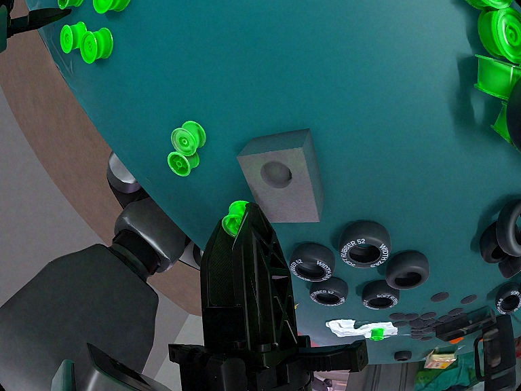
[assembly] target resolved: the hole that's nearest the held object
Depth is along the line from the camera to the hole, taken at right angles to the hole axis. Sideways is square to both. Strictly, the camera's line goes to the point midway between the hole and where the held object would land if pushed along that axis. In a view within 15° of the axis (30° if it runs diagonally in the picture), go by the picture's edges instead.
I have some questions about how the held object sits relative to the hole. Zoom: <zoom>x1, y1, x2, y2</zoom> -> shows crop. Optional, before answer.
<zoom>200, 130, 330, 260</zoom>
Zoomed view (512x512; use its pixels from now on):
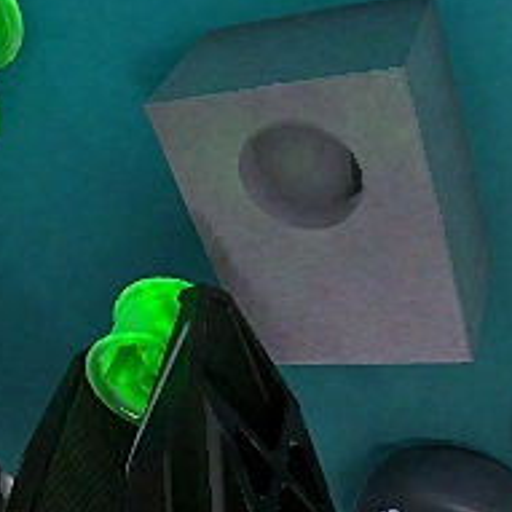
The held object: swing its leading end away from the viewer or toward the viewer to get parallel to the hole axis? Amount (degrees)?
Toward, 2.8°
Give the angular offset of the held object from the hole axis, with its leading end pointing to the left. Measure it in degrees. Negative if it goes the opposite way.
3.9
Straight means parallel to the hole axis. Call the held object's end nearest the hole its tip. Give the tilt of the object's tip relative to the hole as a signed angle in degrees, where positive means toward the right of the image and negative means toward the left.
-3.9°
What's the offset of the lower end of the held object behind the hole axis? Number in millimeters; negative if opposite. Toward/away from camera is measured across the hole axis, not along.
12.1
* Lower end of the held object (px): [178, 328]
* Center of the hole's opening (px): [299, 177]
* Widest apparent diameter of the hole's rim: 130 px
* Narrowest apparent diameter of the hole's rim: 102 px
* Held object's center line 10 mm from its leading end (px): [157, 375]
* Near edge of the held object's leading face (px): [199, 285]
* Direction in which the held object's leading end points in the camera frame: [0.25, -0.62, 0.75]
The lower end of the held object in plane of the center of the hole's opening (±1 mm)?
No
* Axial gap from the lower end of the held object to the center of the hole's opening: 30.9 mm
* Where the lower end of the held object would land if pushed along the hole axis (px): [244, 209]
